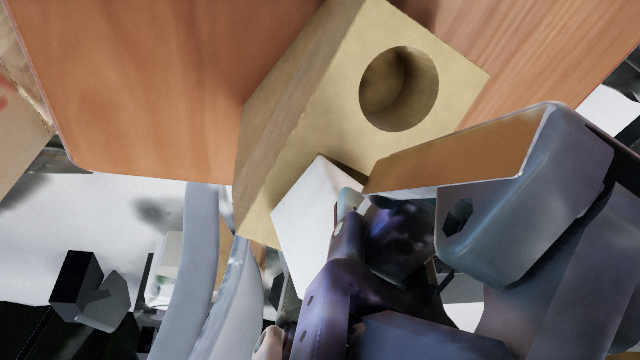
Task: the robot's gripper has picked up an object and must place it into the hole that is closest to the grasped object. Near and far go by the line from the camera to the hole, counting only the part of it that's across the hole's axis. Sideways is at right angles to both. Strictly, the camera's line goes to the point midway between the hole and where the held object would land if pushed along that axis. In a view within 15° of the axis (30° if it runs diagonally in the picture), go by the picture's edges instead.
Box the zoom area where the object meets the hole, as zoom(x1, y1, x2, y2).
zoom(220, 90, 420, 290)
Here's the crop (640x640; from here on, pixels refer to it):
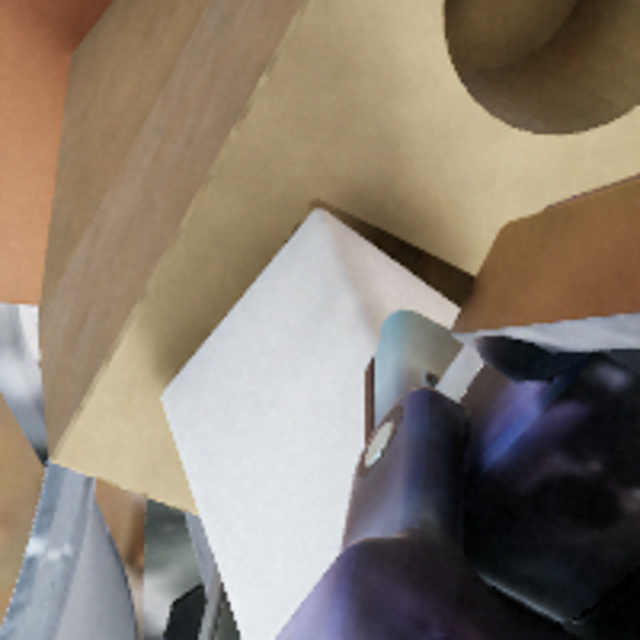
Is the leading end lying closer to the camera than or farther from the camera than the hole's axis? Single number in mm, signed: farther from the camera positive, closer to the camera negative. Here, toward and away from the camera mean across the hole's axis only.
-3
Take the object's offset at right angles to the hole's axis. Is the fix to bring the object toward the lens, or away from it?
Away from the lens, 3 mm.
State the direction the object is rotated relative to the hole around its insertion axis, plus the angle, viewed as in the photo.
clockwise, 9°
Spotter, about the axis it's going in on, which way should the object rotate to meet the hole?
Counterclockwise
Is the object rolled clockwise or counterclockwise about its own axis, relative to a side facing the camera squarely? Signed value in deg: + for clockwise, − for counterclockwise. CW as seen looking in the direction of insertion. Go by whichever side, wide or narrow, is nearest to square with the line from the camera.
-31
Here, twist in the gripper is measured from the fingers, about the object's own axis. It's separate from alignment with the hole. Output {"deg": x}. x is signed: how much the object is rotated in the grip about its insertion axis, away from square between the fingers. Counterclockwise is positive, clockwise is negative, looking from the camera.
{"deg": -8}
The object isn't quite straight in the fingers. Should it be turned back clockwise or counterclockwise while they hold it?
It should be turned back counterclockwise, 8 degrees.
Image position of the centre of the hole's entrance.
[357, 358]
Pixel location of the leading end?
[332, 367]
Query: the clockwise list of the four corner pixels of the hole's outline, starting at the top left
[312, 195], [525, 300], [397, 501], [184, 417]
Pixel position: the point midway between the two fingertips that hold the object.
[377, 481]
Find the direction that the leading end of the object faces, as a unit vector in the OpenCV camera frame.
[-0.18, -0.42, 0.89]
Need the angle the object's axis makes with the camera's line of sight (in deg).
30 degrees
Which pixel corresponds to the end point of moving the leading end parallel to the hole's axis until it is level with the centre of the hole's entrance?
[327, 357]
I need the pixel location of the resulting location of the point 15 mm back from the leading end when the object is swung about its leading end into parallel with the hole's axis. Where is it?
[360, 418]
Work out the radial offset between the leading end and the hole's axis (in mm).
5 mm
